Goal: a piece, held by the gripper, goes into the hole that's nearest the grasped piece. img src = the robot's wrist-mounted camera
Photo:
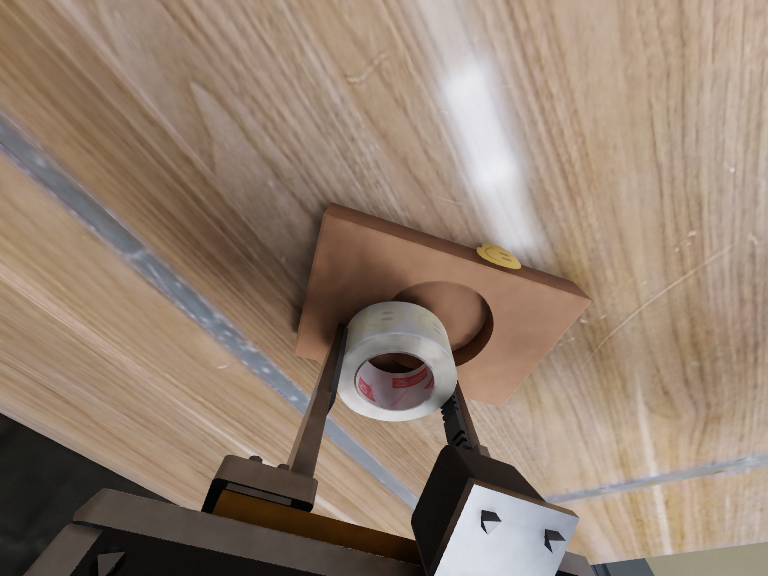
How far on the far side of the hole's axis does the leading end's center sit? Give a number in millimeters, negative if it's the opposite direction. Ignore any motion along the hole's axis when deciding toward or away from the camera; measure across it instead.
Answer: +7.9
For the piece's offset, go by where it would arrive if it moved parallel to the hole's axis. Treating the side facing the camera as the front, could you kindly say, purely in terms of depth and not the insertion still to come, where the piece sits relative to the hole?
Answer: Behind it
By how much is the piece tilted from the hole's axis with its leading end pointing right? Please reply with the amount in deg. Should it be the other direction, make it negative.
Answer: 0
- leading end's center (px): (394, 345)
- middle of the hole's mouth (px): (433, 330)
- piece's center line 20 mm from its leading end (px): (394, 368)
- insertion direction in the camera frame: [0.03, -0.52, 0.85]
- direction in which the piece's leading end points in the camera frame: [0.04, -0.50, 0.86]
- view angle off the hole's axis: 40 deg
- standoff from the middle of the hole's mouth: 2.2 mm
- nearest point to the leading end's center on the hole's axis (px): (434, 332)
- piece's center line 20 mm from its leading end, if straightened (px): (394, 369)
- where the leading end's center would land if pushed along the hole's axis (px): (394, 342)
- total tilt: 1 deg
